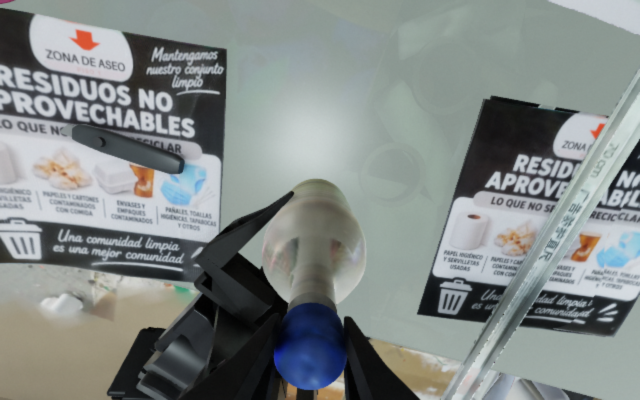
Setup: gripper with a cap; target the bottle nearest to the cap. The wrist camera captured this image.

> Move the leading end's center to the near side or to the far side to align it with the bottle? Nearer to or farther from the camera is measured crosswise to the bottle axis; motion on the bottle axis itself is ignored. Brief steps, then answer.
Leading end at (311,331), bottle at (312,313)
Gap along the axis ≈ 7.9 mm
Pushed straight on, it lands at (312,317)
Its miss has a component of 3.8 px to the far side
Scale that way ≈ 1.73 px/mm
Offset = 3.8 / 1.73 = 2.2 mm
So: near side
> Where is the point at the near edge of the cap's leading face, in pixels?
(312,302)
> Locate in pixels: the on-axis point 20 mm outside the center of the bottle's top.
(310,353)
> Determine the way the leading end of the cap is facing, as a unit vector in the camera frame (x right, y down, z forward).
[0.01, -0.15, 0.99]
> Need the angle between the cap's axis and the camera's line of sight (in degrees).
40
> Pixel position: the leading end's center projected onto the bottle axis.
(311,327)
